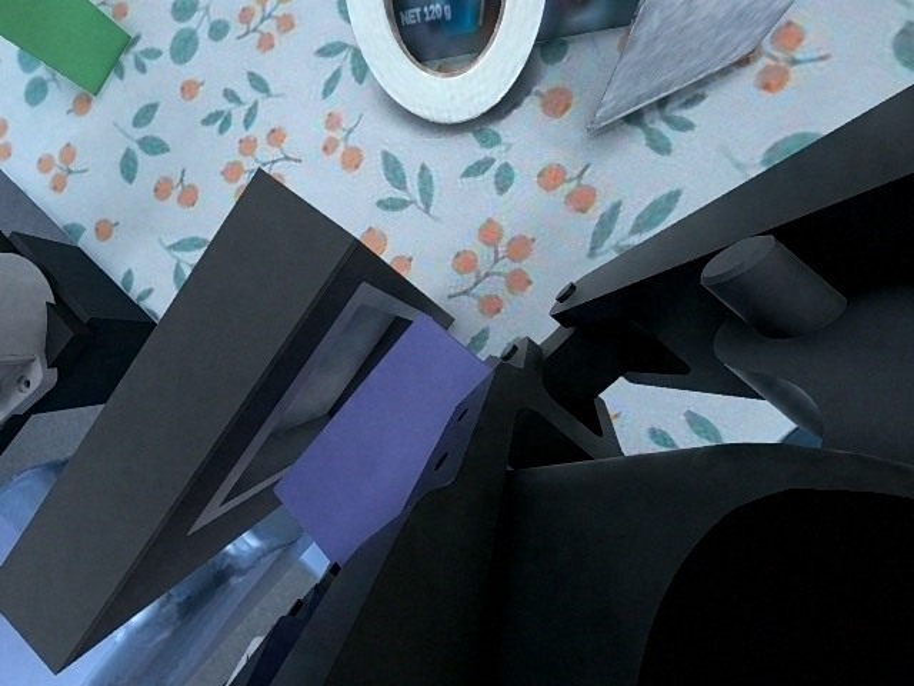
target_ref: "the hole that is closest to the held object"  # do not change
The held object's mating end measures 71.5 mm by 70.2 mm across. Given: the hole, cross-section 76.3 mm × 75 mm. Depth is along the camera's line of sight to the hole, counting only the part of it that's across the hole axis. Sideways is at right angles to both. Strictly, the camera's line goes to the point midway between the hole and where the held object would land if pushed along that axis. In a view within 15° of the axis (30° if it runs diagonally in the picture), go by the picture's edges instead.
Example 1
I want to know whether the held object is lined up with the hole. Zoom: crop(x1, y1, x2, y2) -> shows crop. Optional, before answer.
crop(80, 180, 510, 610)
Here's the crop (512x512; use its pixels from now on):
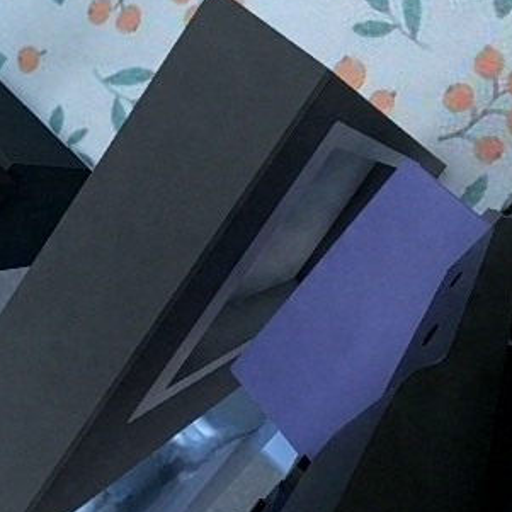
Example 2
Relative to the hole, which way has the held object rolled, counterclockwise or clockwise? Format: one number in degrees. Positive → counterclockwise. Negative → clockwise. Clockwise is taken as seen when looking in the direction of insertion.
-5
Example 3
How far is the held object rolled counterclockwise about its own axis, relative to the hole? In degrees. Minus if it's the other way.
-5
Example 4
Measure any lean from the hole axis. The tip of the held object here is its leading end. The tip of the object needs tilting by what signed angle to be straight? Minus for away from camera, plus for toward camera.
+5°
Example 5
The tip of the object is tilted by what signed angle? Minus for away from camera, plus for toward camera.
-5°
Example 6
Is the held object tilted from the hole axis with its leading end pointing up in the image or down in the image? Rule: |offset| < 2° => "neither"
Up
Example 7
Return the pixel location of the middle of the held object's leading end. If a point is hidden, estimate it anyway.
(370, 255)
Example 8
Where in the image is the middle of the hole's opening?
(324, 249)
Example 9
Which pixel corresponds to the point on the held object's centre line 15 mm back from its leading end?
(400, 283)
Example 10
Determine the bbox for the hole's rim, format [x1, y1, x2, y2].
[162, 146, 410, 392]
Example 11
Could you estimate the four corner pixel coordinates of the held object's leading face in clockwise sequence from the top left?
(406, 154), (449, 194), (351, 310), (224, 370)
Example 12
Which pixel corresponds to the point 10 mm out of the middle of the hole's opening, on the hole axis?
(345, 266)
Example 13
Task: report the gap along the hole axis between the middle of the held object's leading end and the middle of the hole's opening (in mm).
14.7
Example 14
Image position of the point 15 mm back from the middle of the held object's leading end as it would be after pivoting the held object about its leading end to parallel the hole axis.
(403, 281)
